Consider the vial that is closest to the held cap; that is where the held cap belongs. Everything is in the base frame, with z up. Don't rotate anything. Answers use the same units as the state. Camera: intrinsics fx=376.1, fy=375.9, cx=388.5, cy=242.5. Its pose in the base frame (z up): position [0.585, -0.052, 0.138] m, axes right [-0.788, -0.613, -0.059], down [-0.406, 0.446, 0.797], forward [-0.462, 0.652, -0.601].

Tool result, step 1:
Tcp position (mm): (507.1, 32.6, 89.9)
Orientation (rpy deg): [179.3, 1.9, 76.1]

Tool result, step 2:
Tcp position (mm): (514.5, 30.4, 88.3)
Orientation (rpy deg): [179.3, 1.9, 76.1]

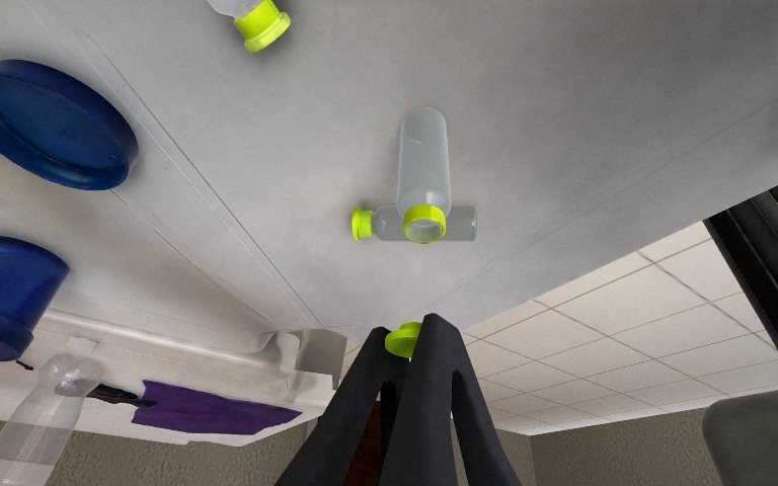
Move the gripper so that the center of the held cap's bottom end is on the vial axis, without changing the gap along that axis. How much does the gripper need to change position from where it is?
(4.9, -9.2, 0.0)

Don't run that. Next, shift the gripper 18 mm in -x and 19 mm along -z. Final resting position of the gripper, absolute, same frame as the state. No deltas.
(496.5, 30.4, 69.3)

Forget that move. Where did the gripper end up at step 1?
(507.1, 32.6, 89.9)

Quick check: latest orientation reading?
[179.3, 1.9, 76.1]
